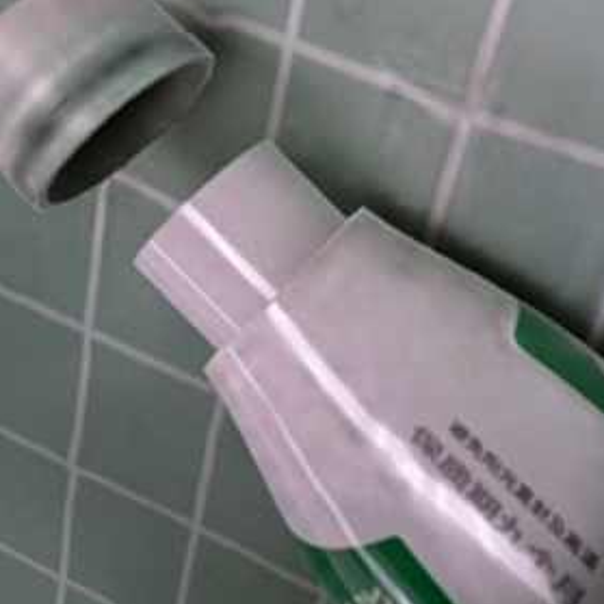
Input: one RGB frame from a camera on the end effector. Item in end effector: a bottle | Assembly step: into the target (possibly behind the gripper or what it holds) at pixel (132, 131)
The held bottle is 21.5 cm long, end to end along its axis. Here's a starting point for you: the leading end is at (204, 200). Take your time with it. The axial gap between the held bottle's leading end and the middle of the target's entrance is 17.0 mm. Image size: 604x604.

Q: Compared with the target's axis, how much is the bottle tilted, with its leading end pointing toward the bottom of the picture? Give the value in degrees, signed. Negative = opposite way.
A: -1
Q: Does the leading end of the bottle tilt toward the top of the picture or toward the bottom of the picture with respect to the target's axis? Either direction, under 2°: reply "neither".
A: neither
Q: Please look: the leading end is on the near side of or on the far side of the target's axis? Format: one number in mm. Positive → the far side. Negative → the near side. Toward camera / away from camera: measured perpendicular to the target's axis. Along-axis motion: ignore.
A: +2.0
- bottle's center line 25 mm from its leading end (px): (304, 302)
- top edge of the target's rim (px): (207, 65)
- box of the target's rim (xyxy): [47, 61, 206, 204]
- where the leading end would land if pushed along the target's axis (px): (135, 132)
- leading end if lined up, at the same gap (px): (202, 200)
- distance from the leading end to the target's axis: 2.0 mm
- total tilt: 1°
